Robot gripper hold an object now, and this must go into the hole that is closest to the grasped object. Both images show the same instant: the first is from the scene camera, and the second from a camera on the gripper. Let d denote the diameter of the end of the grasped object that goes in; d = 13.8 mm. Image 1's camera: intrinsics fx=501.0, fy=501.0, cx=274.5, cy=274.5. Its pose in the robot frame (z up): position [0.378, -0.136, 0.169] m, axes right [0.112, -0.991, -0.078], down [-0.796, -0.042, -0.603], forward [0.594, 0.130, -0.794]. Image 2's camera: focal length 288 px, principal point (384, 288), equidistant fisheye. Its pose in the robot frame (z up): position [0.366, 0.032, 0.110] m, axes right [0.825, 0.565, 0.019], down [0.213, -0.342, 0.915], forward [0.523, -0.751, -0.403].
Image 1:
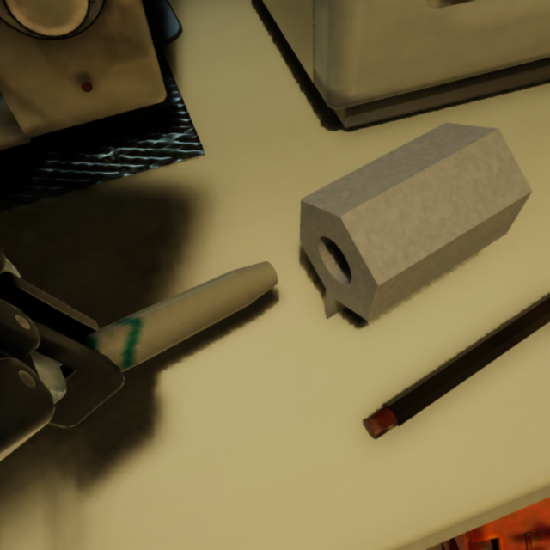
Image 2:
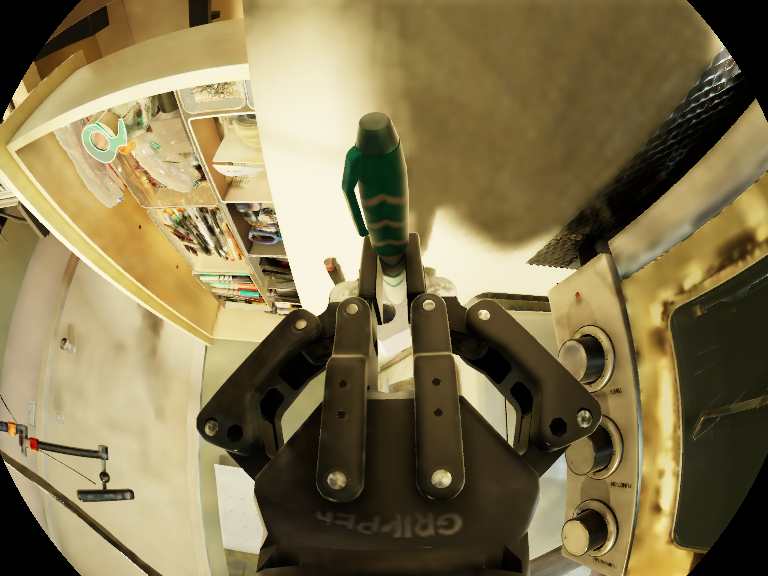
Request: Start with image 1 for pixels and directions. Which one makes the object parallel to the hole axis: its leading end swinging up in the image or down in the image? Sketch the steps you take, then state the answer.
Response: Leading end at (271, 272)
50 mm back along its center line: (129, 341)
If it were straight, that would be at (133, 350)
The difference has a component of 9.1 px up in the image
At about 3.33 px/mm, that's 9.1 / 3.33 = 2.7 mm
Its tail end leans asin(2.7 / 50) = 3° that way, so its leading end points down in the image
=> Up

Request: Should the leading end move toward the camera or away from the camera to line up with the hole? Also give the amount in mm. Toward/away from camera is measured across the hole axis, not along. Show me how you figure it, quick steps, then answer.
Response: Image 1: leading end at (271, 272), hole at (334, 260)
Image 2: leading end at (396, 298), hole at (383, 312)
Let g be the gap along the axis, d the offset away from image 1's camera, and s the offset downward in image 1
s ≈ -6.8 mm
In image 1 it looks 19.7 mm out along the axis: 0.92 g + 0.39 d + 0.01 s = 19.7
In image 2 it looks 11.1 mm across the axis (right is positive): 0.73 d - 0.68 s = 11.1
Solving: g = 17.7 mm, d = 8.9 mm
=> Toward, 8.9 mm

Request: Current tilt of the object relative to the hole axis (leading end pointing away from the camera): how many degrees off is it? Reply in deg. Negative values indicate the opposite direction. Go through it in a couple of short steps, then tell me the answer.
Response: If it were straight, the object would be seen about 74° from end-on
It's seen about 71° from end-on
Its tail end leans 74 - 71 = 3° toward the camera, so its leading end points away from the camera
=> 3

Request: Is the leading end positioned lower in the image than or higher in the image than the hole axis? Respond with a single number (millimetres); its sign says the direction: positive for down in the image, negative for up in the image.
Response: -6.8
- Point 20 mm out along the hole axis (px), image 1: (282, 290)
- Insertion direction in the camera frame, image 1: [0.84, -0.47, 0.28]
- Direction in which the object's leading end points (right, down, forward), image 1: [0.85, -0.42, 0.34]
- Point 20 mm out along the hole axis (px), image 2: (381, 302)
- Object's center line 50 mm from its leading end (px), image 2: (393, 270)
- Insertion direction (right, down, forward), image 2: [0.09, 0.40, 0.91]
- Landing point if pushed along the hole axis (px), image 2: (397, 307)
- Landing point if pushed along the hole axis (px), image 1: (315, 247)

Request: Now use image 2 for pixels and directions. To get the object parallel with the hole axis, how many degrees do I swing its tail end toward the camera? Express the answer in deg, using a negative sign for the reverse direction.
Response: -5

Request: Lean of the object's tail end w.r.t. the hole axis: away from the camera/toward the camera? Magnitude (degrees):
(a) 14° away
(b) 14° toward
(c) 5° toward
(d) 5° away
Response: c
